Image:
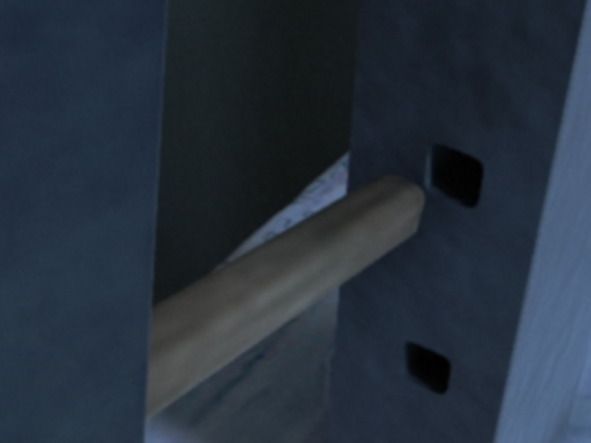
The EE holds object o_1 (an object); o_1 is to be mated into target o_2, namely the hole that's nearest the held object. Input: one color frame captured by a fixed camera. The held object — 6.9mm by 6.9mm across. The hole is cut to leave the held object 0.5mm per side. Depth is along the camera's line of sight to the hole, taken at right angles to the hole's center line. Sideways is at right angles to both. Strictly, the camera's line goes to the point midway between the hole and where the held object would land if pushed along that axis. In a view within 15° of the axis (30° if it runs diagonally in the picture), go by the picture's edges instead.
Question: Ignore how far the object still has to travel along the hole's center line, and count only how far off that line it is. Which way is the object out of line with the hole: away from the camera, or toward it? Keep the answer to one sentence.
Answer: It is out of line away from the camera.

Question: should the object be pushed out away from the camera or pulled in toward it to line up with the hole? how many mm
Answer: pulled in toward the camera, 4 mm

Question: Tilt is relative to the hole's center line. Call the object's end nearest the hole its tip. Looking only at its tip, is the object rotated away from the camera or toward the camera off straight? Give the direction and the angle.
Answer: Away from the camera, 11.1°

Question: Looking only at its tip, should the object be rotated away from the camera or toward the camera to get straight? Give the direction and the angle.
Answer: Toward the camera, 11.1°

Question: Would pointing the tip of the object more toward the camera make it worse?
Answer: No

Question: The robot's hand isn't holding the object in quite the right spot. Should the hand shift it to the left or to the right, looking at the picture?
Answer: It should shift it to the right.

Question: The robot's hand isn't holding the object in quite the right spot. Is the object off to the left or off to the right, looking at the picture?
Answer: It's off to the left.

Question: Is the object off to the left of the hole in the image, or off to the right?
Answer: It's off to the left.
